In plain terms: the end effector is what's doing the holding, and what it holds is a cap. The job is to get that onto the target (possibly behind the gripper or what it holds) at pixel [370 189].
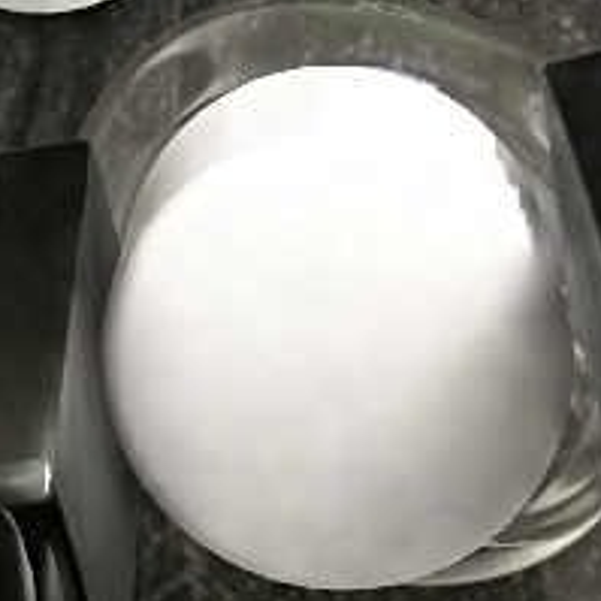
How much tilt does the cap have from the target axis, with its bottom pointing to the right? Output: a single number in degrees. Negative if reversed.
+1
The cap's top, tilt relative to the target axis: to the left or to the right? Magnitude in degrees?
left, 1°
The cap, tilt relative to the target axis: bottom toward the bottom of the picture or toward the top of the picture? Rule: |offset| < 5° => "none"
up
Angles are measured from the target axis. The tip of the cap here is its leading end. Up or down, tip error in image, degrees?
Up 27°
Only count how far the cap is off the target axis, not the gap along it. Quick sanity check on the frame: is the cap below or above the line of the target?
Below
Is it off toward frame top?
No
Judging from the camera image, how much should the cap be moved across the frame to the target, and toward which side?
3.0 mm toward the right
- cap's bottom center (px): (336, 274)
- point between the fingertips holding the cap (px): (320, 218)
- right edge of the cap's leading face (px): (552, 274)
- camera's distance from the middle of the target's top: 16.3 cm
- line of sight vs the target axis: 9°
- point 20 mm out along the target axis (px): (376, 146)
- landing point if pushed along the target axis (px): (335, 290)
